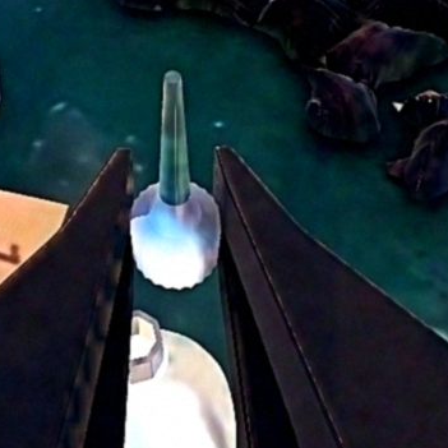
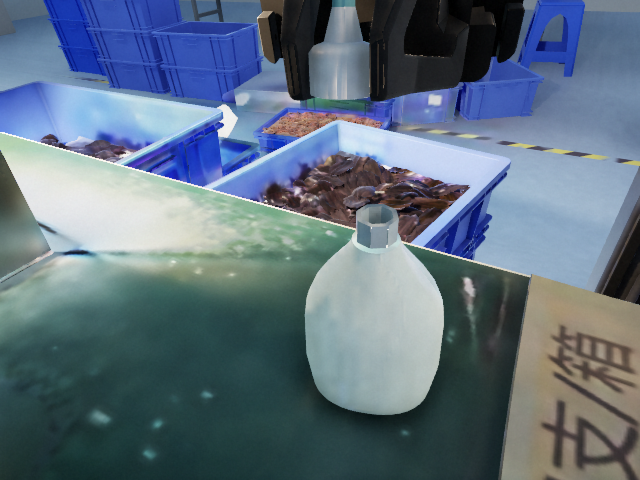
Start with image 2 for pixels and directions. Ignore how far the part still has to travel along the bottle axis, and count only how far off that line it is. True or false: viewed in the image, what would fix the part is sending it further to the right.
True
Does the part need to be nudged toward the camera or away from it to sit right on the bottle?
Toward it
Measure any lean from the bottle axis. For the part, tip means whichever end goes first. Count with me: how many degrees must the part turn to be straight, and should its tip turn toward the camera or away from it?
8 degrees, away from the camera.
